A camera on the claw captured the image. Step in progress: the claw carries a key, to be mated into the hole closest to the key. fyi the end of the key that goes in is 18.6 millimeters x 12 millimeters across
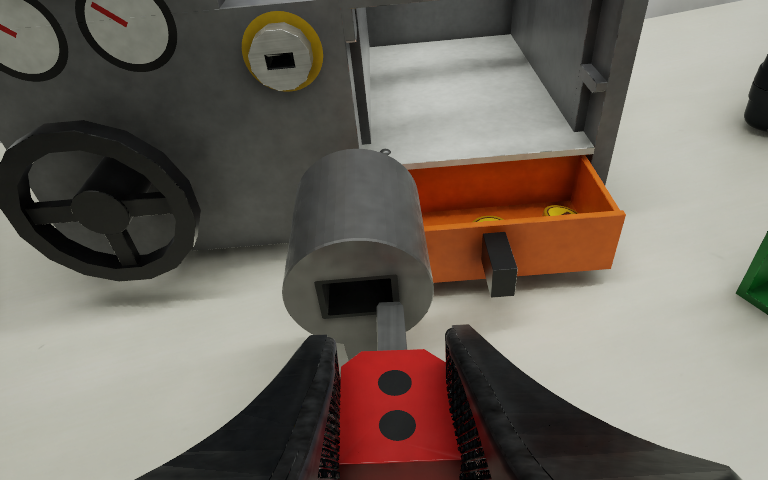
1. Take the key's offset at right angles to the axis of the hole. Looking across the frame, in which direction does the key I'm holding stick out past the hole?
To the right.
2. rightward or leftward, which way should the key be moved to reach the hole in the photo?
leftward
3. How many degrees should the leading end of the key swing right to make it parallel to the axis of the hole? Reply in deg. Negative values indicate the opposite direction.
-0.8
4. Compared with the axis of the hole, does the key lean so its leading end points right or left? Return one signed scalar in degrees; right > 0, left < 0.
0.8
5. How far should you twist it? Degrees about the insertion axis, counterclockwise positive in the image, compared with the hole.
+3.1
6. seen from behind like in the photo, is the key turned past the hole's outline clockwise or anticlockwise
clockwise
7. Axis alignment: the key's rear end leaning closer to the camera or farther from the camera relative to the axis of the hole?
Closer
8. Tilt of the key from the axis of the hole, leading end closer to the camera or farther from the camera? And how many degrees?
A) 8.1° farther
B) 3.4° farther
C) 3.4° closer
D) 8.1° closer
A
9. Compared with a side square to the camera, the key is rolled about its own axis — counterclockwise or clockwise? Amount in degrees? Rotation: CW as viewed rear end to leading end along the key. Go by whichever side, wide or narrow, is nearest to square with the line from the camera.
1.5° clockwise
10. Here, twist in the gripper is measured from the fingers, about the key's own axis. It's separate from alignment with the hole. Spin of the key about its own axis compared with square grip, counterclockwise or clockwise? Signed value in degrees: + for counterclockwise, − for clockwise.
-1.7
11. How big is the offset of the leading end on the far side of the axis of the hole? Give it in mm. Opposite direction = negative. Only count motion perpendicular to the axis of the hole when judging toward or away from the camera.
1.5
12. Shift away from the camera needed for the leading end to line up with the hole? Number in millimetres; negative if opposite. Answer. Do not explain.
-1.5
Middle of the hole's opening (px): (358,297)
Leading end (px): (389,303)
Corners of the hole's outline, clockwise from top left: (321,284), (390,278), (393,310), (328,315)
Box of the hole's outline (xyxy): [321, 278, 393, 315]
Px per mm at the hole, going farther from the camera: 2.3
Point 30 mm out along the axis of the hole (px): (359,382)
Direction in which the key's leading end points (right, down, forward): [-0.03, -0.53, 0.85]
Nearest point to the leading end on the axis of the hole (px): (358,301)
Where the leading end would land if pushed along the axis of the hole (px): (389,299)
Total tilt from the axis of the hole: 8.2°
